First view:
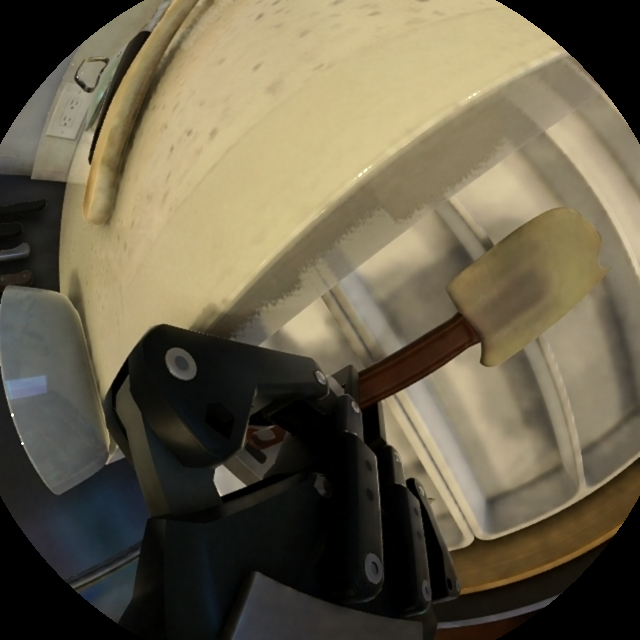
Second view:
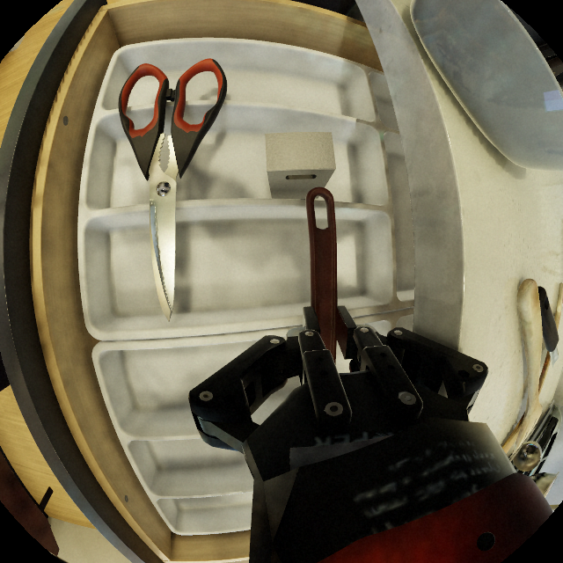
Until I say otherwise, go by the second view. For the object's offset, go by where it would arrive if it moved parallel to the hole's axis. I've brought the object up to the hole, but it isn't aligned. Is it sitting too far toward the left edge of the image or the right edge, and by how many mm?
The right edge, 11.7 mm
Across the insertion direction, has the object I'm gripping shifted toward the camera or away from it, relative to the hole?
It has shifted away from the camera.
